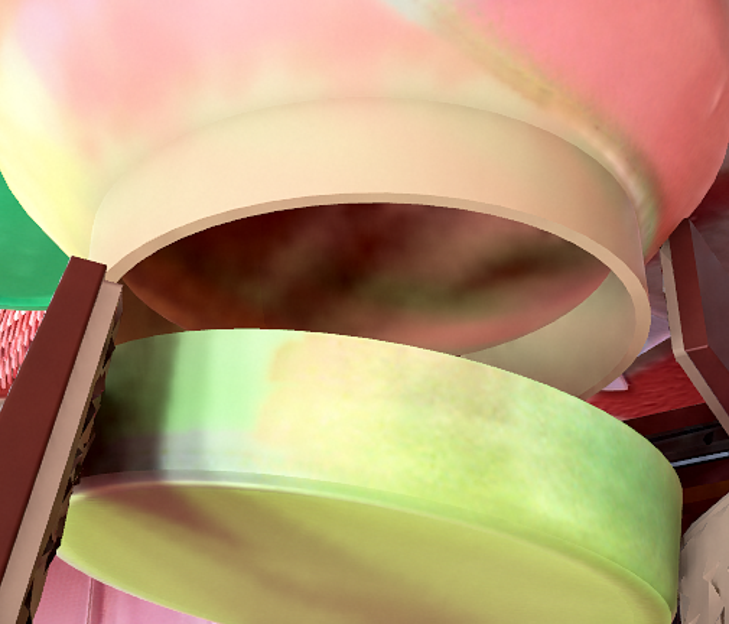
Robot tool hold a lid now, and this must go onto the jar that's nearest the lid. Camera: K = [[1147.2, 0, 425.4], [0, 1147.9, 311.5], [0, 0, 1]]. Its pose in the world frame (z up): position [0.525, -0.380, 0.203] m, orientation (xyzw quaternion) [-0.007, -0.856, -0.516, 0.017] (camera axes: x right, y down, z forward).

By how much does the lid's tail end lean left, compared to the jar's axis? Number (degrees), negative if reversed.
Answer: 10
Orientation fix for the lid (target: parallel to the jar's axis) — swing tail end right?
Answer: Yes
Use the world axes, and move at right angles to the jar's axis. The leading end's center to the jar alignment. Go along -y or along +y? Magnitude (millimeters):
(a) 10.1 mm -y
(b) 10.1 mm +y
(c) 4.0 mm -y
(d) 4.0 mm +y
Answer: c
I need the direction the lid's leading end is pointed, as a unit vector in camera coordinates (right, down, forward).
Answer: [0.14, -0.88, 0.46]
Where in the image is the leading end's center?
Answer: (367, 473)
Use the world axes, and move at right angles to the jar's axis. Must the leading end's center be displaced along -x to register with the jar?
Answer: Yes
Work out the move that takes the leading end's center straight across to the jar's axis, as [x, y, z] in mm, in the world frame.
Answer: [-0.8, -4.0, 0.0]
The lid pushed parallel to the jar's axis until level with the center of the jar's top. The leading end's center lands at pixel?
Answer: (365, 360)
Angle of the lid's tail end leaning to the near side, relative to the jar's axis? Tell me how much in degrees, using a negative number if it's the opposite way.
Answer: -1
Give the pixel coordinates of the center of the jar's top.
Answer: (370, 348)
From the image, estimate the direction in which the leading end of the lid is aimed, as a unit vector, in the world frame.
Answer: [-0.18, 0.00, -0.98]
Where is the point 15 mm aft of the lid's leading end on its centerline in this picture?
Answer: (348, 581)
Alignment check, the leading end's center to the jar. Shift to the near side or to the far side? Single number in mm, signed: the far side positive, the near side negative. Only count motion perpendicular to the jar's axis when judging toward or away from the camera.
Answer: -4.0
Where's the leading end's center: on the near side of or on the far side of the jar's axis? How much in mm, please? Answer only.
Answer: Far side, 4.0 mm
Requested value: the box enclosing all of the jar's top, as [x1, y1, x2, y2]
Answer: [82, 192, 653, 449]
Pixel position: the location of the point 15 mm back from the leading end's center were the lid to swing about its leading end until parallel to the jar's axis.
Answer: (368, 582)
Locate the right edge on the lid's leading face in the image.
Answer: (674, 519)
